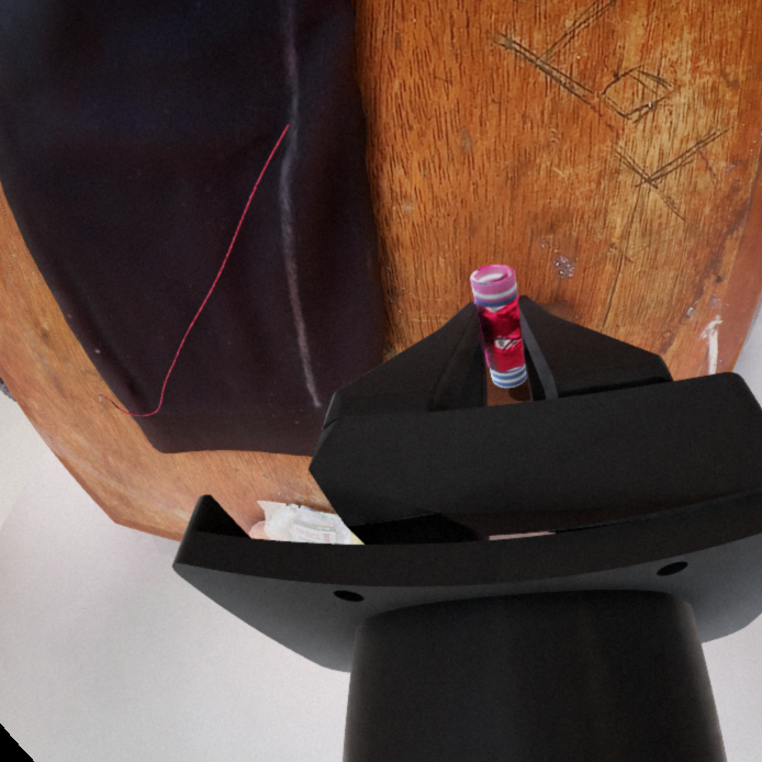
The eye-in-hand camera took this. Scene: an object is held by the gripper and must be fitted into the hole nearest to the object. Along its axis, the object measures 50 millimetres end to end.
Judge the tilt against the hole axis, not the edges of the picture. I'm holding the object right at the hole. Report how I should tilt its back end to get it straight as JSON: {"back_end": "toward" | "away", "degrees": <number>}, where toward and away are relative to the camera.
{"back_end": "away", "degrees": 11}
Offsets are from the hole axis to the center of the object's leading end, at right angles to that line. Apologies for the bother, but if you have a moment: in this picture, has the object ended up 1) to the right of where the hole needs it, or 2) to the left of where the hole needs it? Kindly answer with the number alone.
2
